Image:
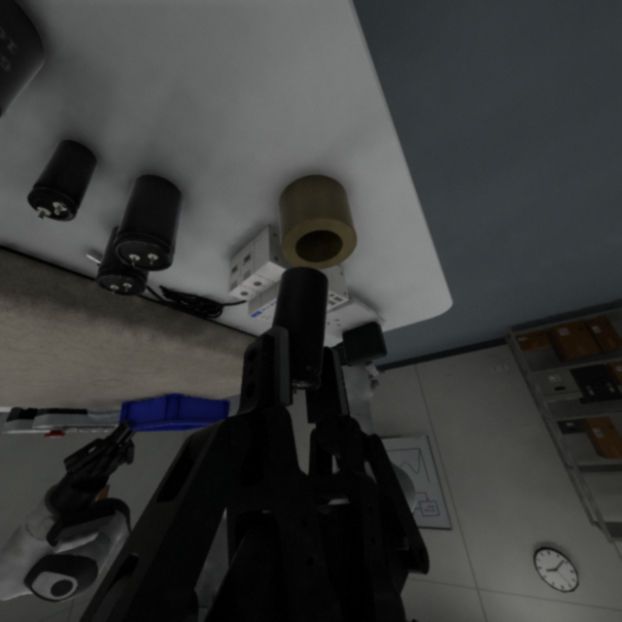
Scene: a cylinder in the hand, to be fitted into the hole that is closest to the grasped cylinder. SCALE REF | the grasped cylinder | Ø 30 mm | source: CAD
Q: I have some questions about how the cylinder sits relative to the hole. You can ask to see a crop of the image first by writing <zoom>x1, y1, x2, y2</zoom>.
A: <zoom>180, 120, 430, 370</zoom>
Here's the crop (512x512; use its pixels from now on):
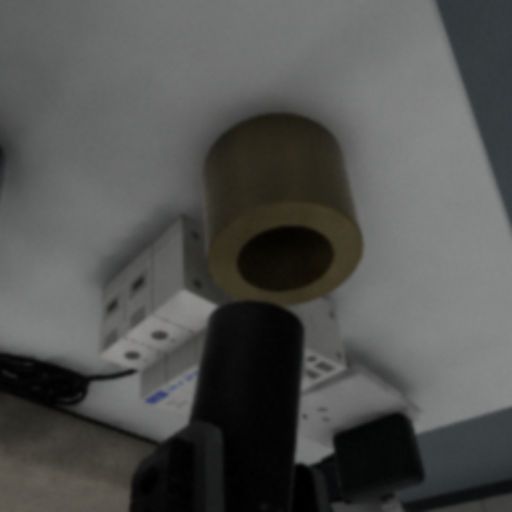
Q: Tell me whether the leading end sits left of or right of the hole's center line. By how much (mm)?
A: Left, 11.7 mm
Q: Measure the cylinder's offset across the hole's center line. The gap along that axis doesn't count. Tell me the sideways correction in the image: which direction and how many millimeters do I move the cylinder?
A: Right, 11.7 mm
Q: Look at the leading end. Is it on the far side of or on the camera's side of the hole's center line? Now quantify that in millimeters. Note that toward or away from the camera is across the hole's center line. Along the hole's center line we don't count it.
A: Camera's side, 7.8 mm
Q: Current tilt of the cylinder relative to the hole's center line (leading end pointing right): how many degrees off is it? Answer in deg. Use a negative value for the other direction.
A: +11
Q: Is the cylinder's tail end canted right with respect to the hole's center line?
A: No
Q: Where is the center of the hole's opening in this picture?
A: (285, 261)
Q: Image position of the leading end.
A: (256, 326)
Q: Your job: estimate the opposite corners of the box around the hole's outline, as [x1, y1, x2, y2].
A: [236, 225, 333, 291]
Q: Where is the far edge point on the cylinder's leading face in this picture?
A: (261, 351)
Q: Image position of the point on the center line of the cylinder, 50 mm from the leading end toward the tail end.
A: (235, 488)
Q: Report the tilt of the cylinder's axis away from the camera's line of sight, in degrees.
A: 58°
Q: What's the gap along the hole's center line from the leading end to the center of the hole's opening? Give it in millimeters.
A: 30.2 mm
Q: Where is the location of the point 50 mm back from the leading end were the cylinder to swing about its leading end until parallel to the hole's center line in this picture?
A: (273, 487)
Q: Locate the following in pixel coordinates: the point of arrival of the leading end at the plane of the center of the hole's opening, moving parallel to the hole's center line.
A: (248, 250)
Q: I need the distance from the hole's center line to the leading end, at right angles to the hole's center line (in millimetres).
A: 14.0 mm
